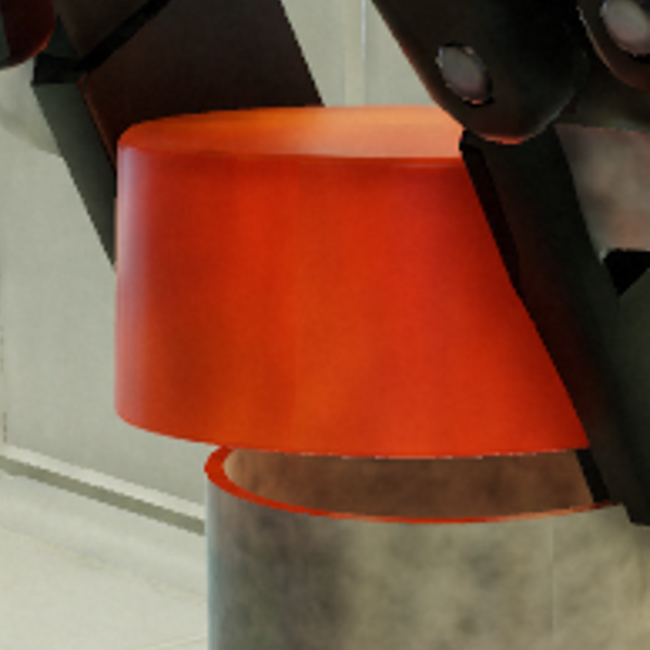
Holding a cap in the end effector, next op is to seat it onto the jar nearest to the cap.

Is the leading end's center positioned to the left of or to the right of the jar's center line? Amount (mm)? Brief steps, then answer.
Leading end at [390, 415], jar at [448, 458]
Gap along the axis ≈ 3.4 mm
Pushed straight on, it lands at [390, 457]
Its miss has a component of 57.9 px left
Scale that way ≈ 12.79 px/mm
Offset = 57.9 / 12.79 = 4.5 mm
Final answer: left, 4.5 mm

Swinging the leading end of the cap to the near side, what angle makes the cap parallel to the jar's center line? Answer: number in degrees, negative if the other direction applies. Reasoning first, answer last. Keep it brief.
If it were straight, the cap would be seen about 76° from end-on
It's seen about 81° from end-on
Its upper end leans 81 - 76 = 5° to the far side, so its leading end points to the near side
Final answer: -5

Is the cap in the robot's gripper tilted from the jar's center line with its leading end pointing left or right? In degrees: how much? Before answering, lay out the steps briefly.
Leading end at [390, 415]
20 mm back along its center line: [396, 161]
If it were straight, that would be at [384, 165]
The difference has a component of 11.8 px right
At about 12.96 px/mm, that's 11.8 / 12.96 = 0.9 mm
Its upper end leans asin(0.9 / 20) = 3° that way, so its leading end points left
Final answer: left, 3°
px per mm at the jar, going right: 12.8
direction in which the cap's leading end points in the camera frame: [0.01, 0.97, 0.23]
